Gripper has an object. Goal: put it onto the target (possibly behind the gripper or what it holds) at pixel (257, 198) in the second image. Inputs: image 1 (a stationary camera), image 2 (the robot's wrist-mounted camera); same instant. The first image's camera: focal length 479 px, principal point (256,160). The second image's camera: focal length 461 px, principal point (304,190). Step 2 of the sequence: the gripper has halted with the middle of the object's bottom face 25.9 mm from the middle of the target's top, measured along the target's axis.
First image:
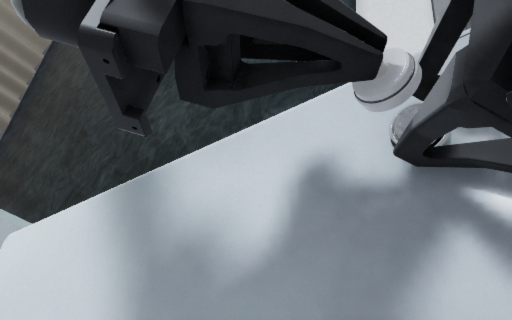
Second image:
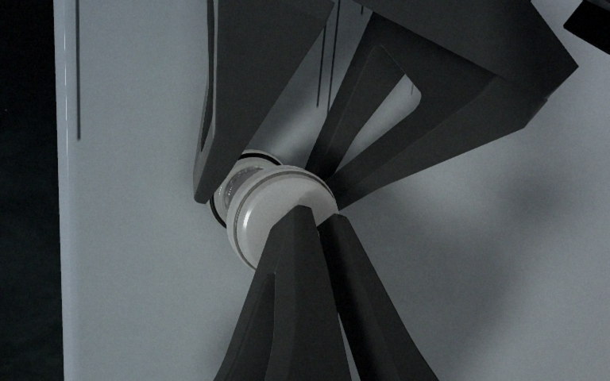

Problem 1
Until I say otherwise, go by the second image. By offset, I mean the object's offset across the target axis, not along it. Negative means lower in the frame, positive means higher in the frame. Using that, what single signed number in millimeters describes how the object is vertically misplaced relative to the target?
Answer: +1.3 mm

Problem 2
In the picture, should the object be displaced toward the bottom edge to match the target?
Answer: Yes

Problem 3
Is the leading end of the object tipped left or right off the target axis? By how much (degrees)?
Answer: Right, 1 degree

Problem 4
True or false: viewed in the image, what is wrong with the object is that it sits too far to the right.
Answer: False

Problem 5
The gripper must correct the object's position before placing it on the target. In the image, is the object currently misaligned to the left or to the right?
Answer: To the left

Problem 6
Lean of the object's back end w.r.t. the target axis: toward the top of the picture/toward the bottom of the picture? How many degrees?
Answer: Up, 1 degree

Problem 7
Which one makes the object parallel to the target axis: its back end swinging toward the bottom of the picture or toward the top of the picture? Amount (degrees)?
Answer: Down, 1 degree
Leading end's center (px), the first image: (389,85)
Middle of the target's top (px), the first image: (412,121)
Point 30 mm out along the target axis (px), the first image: (382,83)
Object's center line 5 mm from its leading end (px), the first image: (384,78)
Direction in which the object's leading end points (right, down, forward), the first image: [0.61, 0.53, 0.59]
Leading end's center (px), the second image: (280,219)
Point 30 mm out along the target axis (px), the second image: (291,227)
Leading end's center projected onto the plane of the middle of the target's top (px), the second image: (253,195)
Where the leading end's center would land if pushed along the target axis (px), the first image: (415,118)
